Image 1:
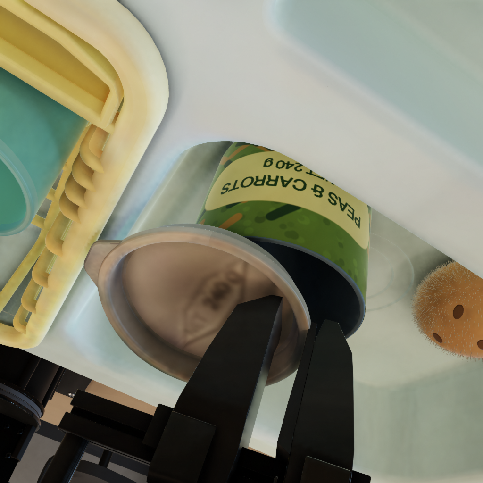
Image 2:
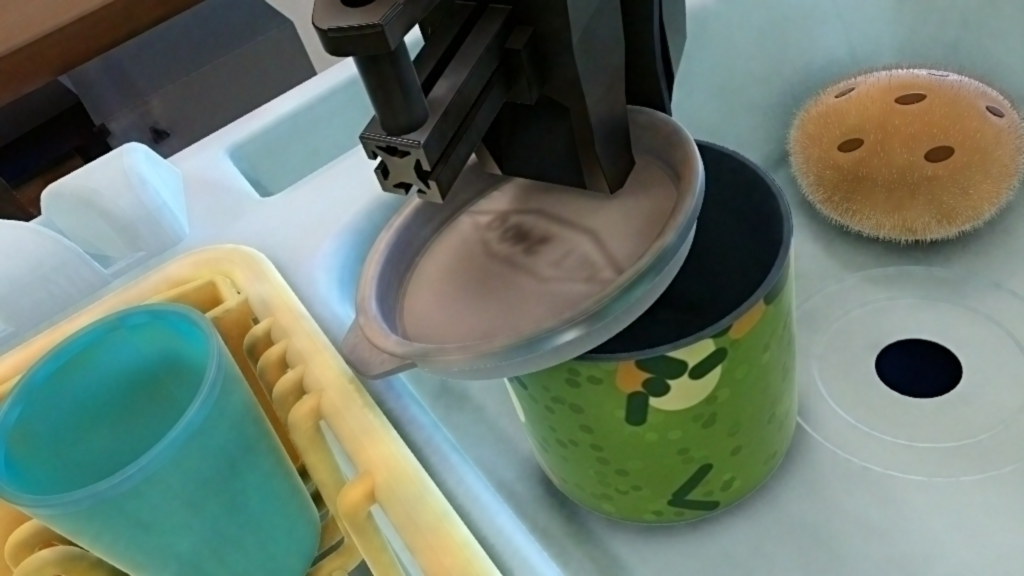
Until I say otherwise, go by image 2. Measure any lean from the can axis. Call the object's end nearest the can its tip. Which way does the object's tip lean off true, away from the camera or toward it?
Toward
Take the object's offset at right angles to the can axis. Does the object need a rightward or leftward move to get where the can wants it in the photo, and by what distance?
Rightward, 16.0 mm
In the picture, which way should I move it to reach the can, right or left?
right
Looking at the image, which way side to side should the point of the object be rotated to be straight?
Left
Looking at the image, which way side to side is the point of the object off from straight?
Right
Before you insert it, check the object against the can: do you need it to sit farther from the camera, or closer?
Farther
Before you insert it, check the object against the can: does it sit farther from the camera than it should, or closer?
Closer
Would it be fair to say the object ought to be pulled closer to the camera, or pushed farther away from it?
pushed
